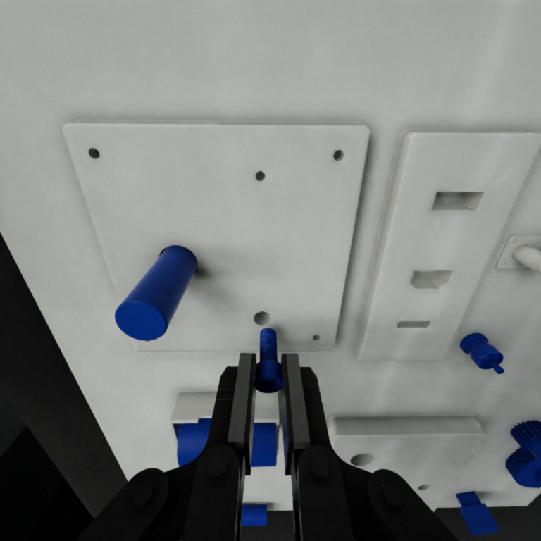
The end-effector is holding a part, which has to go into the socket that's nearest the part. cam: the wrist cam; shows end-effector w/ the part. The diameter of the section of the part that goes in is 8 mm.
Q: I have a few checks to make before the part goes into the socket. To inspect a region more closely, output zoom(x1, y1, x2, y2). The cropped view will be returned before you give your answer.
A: zoom(220, 280, 330, 390)
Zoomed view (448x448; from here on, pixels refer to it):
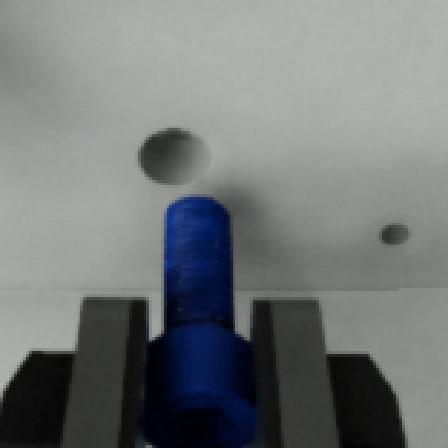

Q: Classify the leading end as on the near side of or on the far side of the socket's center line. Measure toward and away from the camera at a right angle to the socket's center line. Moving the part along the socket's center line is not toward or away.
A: far side

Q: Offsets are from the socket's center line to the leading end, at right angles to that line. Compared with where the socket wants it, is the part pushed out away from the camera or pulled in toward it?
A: Pushed out

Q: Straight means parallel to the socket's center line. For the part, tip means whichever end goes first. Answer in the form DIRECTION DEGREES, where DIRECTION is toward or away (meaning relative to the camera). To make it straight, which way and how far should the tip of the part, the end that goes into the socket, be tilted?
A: away 6
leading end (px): x=197, y=216
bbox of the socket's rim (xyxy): [139, 130, 210, 185]
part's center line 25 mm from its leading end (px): x=199, y=399
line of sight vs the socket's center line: 39 degrees
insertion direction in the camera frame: [-0.02, -0.48, 0.88]

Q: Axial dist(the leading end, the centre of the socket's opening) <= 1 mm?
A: no
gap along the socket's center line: 5.7 mm
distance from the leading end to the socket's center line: 5.3 mm
